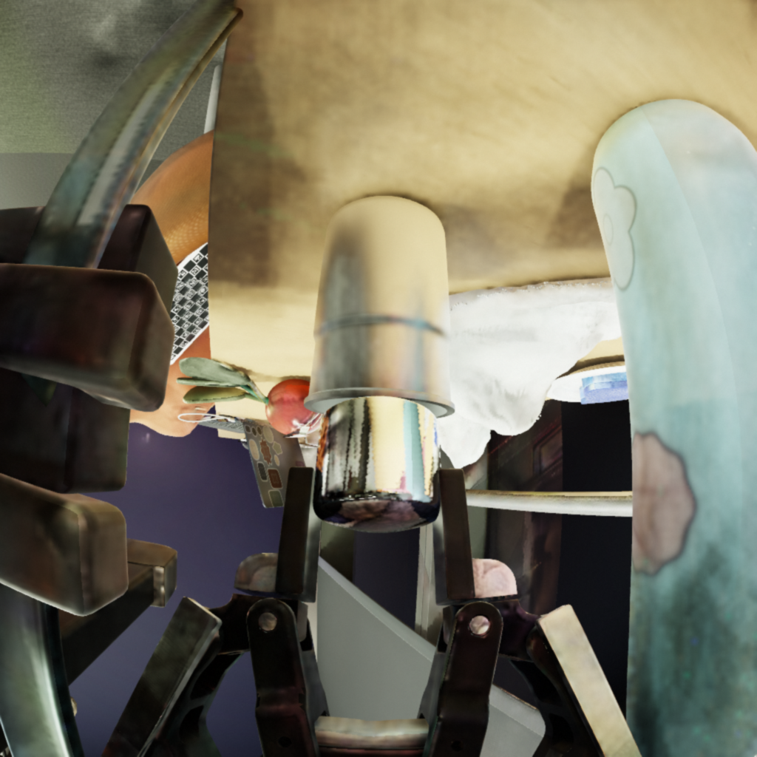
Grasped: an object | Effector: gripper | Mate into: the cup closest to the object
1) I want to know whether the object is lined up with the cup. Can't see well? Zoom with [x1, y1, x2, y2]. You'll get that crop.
[180, 180, 550, 550]
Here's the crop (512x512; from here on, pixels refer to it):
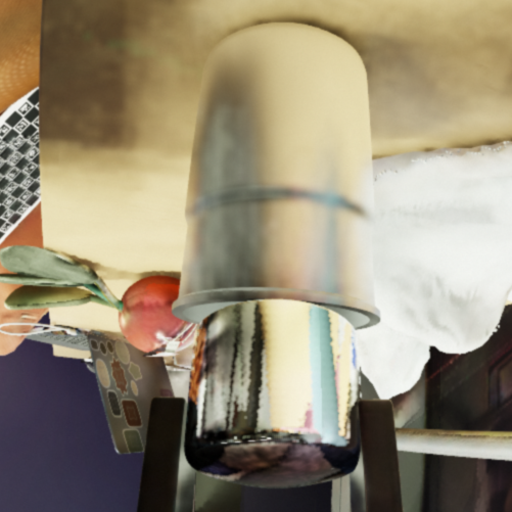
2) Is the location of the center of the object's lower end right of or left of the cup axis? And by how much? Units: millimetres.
0.2 mm right
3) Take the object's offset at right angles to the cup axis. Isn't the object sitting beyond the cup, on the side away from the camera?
No
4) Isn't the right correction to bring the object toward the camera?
No
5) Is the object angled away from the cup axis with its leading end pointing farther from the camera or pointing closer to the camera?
farther
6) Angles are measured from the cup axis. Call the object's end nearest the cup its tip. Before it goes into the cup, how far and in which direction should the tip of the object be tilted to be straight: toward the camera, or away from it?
22.1° toward the camera
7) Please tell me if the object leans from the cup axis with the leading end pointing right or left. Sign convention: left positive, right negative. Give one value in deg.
+0.5
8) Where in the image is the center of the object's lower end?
(275, 341)
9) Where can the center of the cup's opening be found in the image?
(276, 317)
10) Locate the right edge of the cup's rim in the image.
(368, 321)
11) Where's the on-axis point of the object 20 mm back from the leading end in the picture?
(273, 422)
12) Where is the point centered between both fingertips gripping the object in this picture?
(273, 413)
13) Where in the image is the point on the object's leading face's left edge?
(195, 338)
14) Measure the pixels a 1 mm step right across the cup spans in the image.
3.6
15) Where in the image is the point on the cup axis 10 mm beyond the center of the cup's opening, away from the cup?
(274, 353)
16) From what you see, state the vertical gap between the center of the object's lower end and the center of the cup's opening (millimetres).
9.4
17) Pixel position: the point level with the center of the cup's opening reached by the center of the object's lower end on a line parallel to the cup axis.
(277, 301)
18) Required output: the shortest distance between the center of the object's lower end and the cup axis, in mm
23.7
